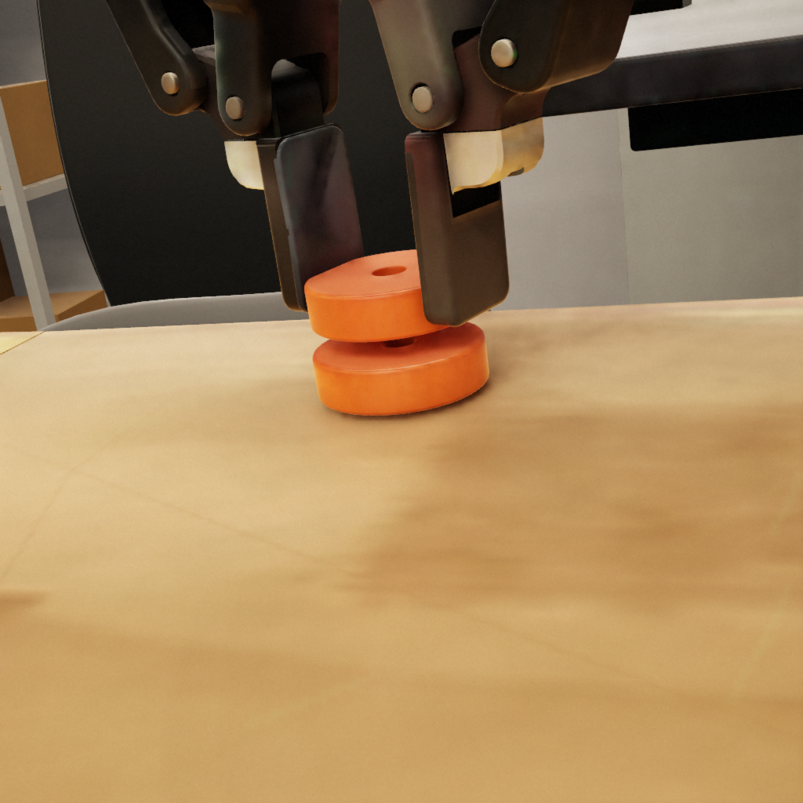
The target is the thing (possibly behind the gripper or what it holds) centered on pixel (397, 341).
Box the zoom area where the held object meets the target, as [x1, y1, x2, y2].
[190, 130, 560, 500]
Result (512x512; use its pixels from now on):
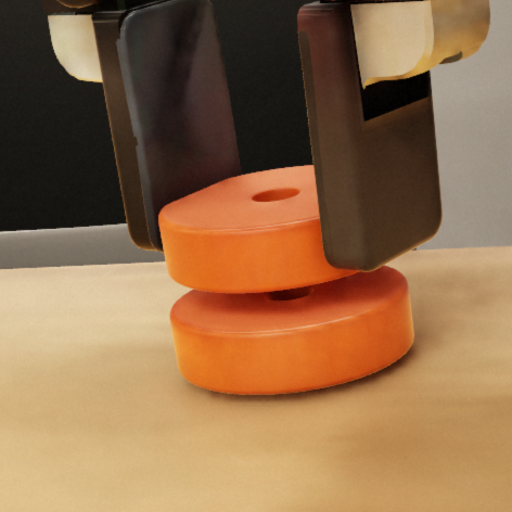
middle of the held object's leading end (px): [286, 257]
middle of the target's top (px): [288, 292]
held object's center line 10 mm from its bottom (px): [276, 195]
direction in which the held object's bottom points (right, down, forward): [0.14, 0.93, 0.35]
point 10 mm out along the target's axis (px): [279, 229]
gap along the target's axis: 4.4 mm
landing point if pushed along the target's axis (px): [290, 284]

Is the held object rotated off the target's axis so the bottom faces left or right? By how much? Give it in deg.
right, 1 deg

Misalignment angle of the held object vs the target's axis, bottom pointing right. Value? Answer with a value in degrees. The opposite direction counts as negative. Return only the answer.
1

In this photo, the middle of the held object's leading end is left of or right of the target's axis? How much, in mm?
right, 0.5 mm

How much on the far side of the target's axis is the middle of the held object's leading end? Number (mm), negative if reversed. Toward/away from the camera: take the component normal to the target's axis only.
4.3

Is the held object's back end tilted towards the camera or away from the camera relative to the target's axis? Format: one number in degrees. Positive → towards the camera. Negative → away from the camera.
1
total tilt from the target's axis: 1 deg
